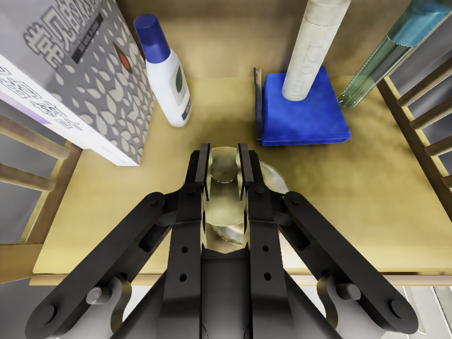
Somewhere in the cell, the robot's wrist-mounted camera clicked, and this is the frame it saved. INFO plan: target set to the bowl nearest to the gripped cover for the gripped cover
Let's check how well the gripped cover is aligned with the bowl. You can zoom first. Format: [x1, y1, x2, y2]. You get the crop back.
[130, 70, 330, 270]
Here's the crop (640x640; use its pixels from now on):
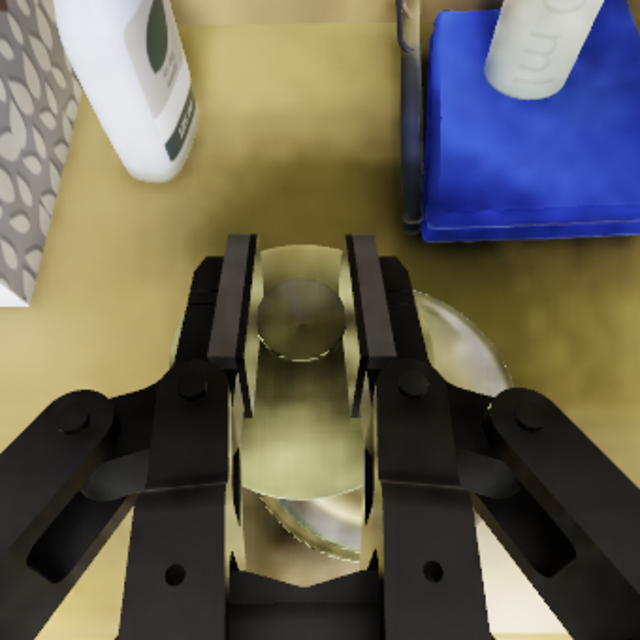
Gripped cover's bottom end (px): [302, 359]
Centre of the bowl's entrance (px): [379, 406]
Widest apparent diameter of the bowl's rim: 261 px
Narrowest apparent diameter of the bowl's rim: 245 px
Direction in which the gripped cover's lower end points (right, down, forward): [0.00, 0.41, 0.91]
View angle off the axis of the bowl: 15°
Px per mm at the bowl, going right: 3.0
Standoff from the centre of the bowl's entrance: 29.4 mm
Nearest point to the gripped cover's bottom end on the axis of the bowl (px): [391, 381]

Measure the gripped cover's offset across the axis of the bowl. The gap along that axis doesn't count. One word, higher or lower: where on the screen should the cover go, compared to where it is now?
lower

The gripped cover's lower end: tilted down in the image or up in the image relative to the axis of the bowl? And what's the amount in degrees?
Down, 1°
